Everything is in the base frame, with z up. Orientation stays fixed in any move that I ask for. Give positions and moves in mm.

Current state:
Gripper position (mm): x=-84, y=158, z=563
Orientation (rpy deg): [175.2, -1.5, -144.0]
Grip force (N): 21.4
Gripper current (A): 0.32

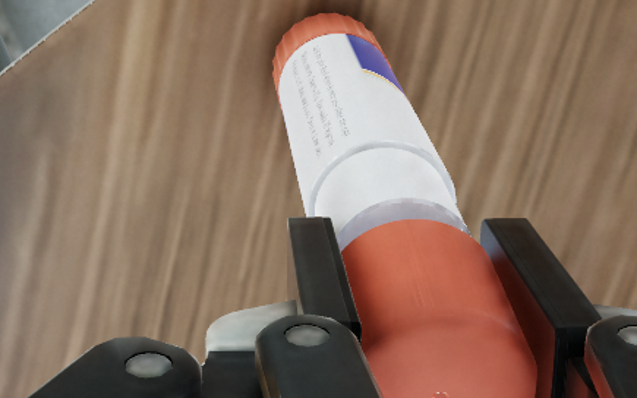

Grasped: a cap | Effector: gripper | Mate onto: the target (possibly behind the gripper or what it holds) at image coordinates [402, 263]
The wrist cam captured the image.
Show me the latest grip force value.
21.4 N
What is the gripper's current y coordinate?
158
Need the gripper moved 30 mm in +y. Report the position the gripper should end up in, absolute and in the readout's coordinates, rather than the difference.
x=-84, y=188, z=563
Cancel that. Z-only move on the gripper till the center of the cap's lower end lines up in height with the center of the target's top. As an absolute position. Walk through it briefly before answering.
Now at x=-84, y=158, z=563
Move by x=0, y=0, z=-5
x: -84 + 0 = -84
y: 158 + 0 = 158
z: 563 - 5 = 558
Answer: x=-84, y=158, z=558
